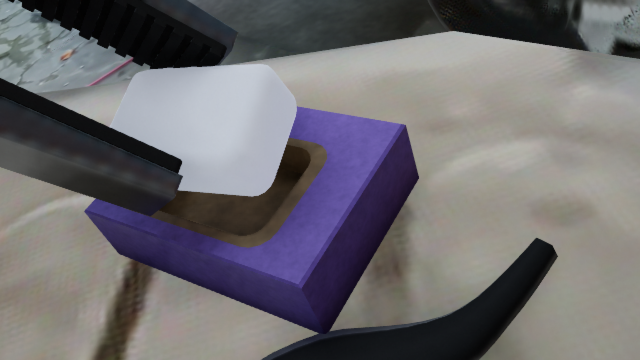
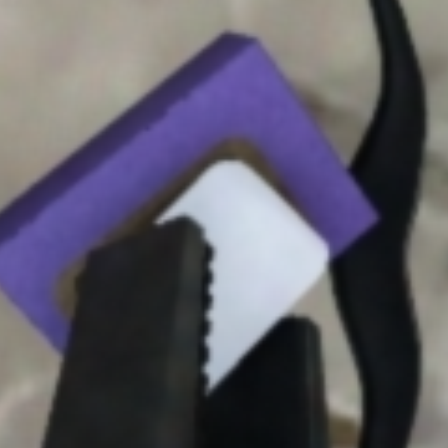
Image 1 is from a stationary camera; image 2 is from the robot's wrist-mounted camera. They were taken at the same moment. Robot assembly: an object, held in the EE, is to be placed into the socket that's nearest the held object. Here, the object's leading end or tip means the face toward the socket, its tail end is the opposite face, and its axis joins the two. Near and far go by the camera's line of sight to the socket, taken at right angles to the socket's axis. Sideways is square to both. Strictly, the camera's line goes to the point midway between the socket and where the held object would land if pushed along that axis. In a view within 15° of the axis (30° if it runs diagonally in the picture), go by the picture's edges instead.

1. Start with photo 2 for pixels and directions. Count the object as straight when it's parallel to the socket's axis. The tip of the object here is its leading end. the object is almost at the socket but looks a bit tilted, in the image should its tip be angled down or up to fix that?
its tip should be angled down.
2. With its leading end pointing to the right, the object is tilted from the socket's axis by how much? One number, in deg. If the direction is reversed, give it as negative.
-8.4
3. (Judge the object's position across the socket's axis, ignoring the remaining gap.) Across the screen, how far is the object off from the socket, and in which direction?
2.5 mm to the left
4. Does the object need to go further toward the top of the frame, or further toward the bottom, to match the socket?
Further toward the bottom
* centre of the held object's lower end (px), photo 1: [217, 146]
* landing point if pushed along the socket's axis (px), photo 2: [177, 251]
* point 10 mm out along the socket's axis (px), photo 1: [201, 145]
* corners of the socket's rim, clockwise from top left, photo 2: [61, 285], [233, 144], [307, 246], [147, 382]
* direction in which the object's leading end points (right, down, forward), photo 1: [0.42, 0.46, 0.78]
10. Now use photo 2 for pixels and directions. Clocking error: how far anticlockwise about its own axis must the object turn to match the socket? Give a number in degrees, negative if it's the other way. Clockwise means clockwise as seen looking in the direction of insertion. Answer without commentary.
-8.6
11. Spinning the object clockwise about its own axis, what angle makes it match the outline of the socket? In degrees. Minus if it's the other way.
8.6
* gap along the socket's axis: 5.9 mm
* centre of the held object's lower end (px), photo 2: [186, 262]
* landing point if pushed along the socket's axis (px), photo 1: [226, 164]
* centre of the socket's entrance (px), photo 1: [218, 175]
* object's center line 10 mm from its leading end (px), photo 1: [192, 123]
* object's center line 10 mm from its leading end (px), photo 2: [210, 293]
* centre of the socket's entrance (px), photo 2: [190, 264]
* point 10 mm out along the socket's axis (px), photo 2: [206, 284]
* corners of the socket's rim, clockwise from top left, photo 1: [189, 124], [319, 151], [254, 241], [123, 198]
